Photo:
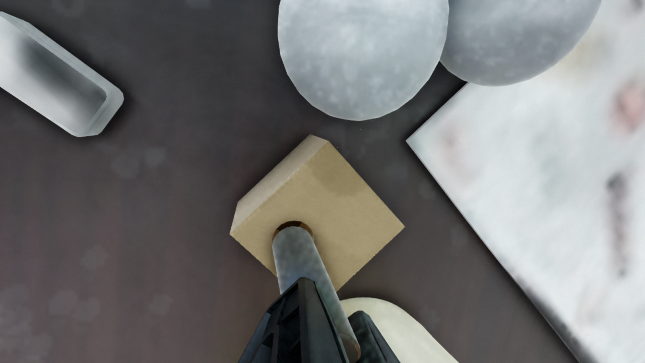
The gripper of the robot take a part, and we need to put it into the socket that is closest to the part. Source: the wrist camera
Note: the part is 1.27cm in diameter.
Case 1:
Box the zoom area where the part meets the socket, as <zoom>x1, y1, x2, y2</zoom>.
<zoom>240, 190, 340, 290</zoom>
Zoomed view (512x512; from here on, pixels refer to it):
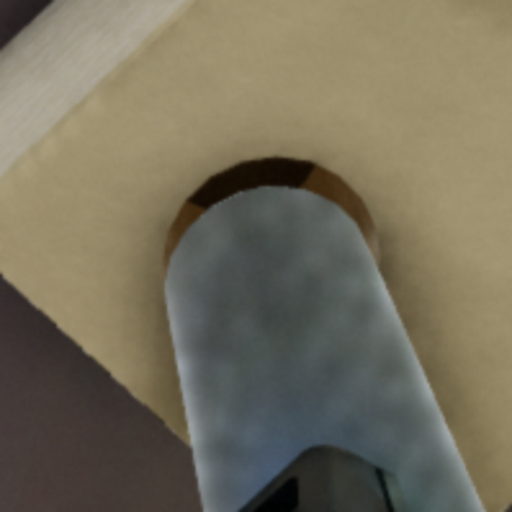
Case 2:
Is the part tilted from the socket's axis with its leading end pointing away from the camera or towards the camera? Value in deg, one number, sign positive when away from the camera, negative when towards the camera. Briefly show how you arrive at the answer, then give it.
If it were straight, the part would be seen about 22° from end-on
It's seen about 28° from end-on
Its back end leans 28 - 22 = 6° away from the camera, so its leading end points towards the camera
Final answer: -6
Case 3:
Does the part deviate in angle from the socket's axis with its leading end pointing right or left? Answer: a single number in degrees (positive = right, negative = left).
-1
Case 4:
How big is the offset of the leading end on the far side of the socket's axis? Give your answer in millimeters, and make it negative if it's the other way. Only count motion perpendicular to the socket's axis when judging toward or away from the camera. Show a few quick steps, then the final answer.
Leading end at (267, 277), socket at (272, 261)
Gap along the axis ≈ 2.9 mm
Pushed straight in, it lands at (263, 260)
Its miss has a component of 3.7 px towards the camera
Scale that way ≈ 14.86 px/mm
Offset = 3.7 / 14.86 = 0.2 mm
Final answer: -0.2
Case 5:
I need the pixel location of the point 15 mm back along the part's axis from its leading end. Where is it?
(307, 405)
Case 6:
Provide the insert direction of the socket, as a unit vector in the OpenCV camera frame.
[-0.18, -0.19, 0.97]
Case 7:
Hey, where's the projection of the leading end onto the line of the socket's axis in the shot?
(276, 278)
